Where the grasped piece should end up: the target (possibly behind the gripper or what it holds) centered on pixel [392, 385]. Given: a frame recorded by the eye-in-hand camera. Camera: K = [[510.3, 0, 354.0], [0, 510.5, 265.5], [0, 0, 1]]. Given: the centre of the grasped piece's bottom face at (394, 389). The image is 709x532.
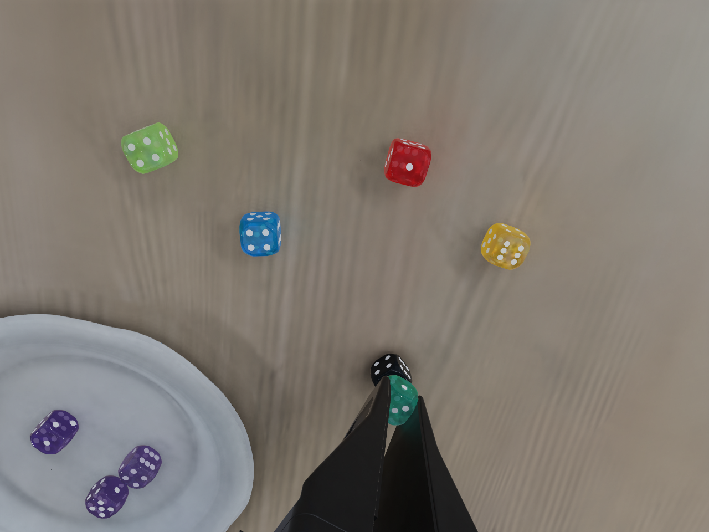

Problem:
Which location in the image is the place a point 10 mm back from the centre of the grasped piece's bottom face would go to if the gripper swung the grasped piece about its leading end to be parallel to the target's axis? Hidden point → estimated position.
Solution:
(397, 406)

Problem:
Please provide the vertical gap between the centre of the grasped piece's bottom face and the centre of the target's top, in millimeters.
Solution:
9

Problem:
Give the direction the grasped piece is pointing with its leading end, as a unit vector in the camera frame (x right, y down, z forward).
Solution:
[0.07, -0.34, 0.94]

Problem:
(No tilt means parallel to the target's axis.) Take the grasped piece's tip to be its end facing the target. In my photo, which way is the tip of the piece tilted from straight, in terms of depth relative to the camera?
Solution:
Away from the camera

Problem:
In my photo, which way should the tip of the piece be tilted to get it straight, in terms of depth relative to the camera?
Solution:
Toward the camera

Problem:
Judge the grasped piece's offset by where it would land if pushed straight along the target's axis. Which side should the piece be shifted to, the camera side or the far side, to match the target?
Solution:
The far side, 5 mm.

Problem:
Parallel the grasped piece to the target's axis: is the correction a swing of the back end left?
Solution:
no

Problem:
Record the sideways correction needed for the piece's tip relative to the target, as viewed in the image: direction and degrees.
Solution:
Left, 5°

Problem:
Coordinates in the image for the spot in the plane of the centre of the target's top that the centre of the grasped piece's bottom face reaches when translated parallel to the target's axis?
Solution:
(392, 375)
